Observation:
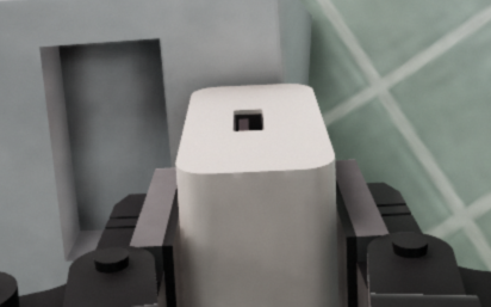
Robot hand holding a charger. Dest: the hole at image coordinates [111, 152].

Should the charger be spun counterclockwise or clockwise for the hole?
Counterclockwise
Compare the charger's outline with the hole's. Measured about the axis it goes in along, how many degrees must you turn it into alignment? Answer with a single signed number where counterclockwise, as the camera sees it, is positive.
+2 degrees
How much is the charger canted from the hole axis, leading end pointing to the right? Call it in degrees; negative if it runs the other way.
-1
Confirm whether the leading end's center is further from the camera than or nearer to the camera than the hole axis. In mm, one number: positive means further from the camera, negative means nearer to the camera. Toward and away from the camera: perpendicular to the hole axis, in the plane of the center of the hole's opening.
1
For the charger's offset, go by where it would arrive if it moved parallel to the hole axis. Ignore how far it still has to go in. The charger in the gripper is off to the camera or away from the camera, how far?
Away from the camera, 1 mm.
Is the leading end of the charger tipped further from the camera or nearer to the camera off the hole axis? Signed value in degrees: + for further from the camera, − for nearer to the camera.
-1
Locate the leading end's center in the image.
(256,192)
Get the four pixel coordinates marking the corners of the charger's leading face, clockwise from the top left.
(200,87), (302,82), (309,291), (213,296)
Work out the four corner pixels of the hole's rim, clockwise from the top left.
(39,46), (159,38), (179,253), (65,261)
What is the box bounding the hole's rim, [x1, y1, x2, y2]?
[39, 38, 179, 261]
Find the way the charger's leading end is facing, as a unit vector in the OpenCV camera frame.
[-0.01, -0.18, 0.98]
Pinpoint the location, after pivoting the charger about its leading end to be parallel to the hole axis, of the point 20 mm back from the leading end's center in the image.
(257,231)
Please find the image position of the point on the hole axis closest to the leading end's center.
(110,154)
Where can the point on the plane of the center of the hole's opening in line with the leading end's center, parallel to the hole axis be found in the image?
(256,190)
